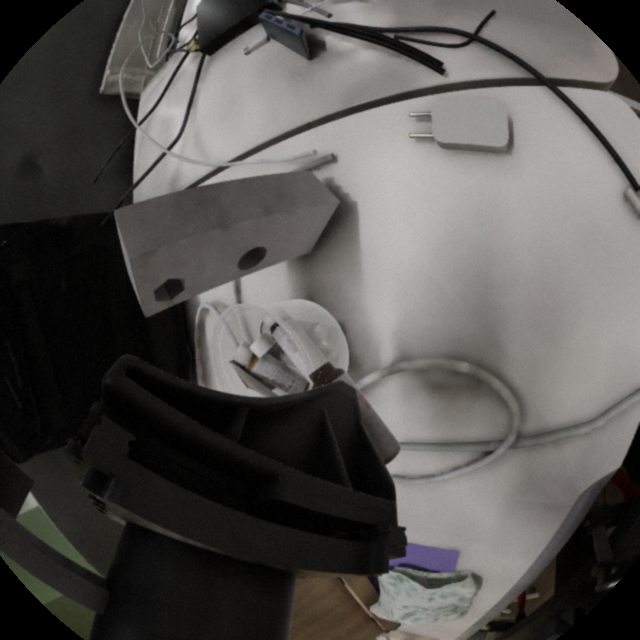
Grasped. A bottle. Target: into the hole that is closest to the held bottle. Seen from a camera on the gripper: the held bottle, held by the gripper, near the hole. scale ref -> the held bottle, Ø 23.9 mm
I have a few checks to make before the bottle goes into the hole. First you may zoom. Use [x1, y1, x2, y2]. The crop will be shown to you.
[150, 200, 450, 500]
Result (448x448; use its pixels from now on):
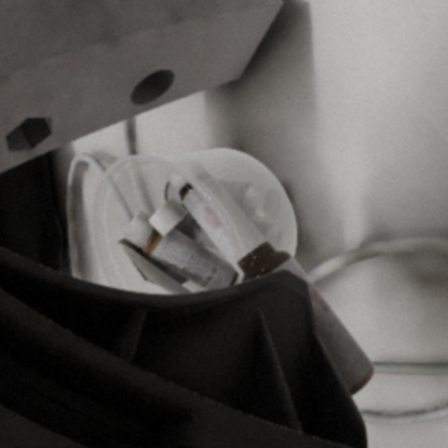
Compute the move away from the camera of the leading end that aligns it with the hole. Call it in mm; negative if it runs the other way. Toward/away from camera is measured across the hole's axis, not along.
11.2
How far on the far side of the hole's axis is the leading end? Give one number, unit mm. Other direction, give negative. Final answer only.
-11.2
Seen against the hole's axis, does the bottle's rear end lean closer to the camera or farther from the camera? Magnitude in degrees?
closer, 2°
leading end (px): [252, 251]
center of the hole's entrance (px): [152, 87]
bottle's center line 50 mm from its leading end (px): [325, 349]
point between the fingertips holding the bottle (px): [271, 293]
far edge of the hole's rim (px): [158, 97]
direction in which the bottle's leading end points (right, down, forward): [-0.59, -0.79, 0.20]
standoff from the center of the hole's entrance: 91.3 mm
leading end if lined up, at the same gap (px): [263, 244]
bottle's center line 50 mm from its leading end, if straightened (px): [324, 349]
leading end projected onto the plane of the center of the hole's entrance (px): [136, 84]
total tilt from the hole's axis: 2°
